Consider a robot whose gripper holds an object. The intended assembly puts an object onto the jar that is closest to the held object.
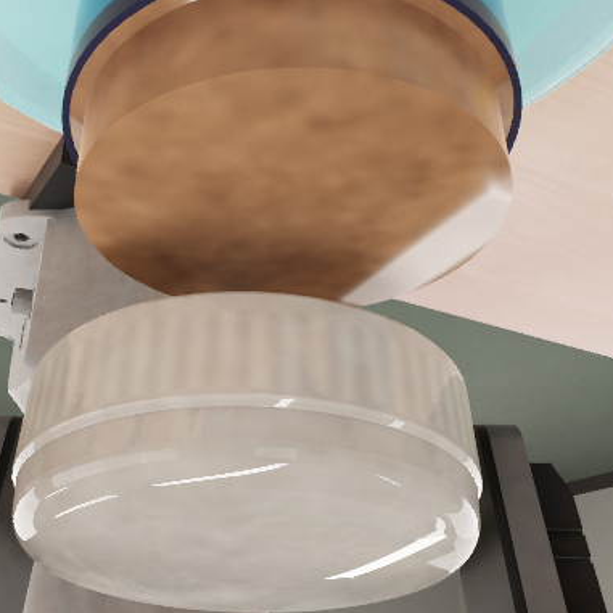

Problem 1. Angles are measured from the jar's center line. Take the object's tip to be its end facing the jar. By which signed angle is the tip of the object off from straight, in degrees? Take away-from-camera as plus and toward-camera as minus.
+9°
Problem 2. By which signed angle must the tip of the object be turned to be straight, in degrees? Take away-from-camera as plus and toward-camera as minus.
-9°
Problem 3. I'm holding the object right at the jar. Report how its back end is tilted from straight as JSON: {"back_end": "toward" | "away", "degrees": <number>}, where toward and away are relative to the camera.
{"back_end": "toward", "degrees": 9}
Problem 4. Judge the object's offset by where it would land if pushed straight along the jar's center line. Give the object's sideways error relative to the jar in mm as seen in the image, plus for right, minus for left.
-7 mm
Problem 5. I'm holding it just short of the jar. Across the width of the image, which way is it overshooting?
To the left.
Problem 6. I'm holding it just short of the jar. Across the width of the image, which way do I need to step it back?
To the right.
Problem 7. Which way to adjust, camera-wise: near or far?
Near.
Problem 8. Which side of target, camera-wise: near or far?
Far.
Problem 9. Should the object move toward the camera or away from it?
toward
